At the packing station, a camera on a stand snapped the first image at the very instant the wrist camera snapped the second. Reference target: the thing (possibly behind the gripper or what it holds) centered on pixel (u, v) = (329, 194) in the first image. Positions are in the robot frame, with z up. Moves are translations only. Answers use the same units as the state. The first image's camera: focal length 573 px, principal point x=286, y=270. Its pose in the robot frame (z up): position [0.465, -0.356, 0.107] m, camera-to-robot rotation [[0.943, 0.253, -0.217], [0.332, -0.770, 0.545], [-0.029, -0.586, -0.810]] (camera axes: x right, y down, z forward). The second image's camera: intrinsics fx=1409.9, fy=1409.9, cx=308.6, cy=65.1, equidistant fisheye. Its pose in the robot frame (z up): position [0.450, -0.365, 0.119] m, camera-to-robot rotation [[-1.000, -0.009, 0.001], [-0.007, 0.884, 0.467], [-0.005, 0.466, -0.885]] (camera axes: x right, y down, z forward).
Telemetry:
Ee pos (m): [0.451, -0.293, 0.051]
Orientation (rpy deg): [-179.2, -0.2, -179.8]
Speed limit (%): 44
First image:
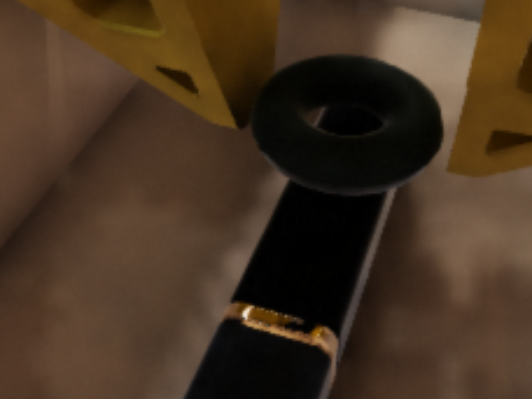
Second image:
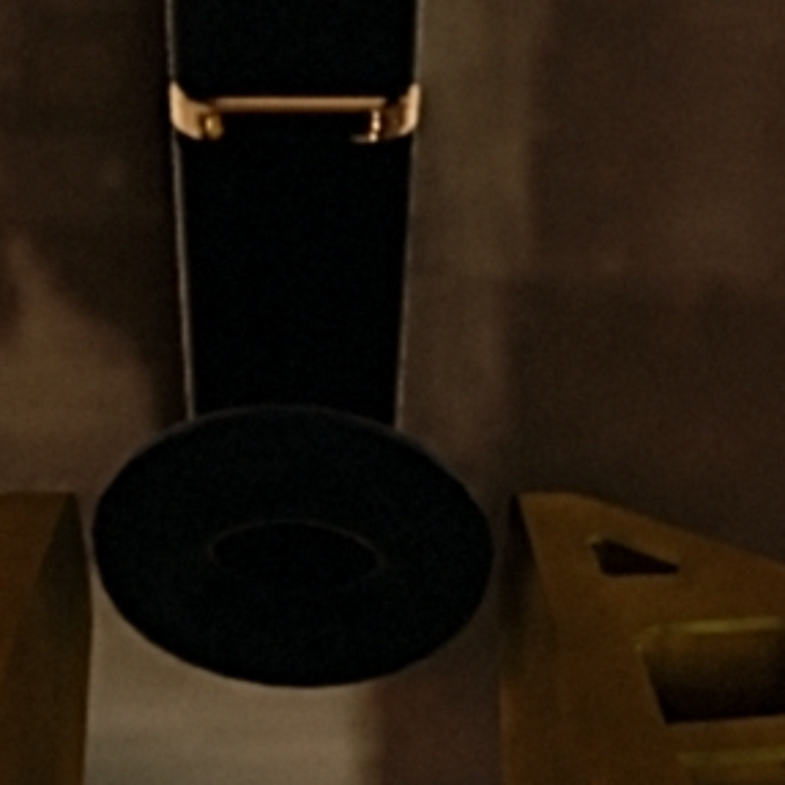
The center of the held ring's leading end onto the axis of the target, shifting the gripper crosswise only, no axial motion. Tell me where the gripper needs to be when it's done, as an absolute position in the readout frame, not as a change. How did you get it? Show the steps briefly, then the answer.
Now at [0.451, -0.293, 0.051]
Move by [0.000, -0.007, 0.000]
x: 0.451 + 0.000 = 0.451
y: -0.293 - 0.007 = -0.300
z: 0.051 + 0.000 = 0.051
Answer: [0.451, -0.300, 0.051]
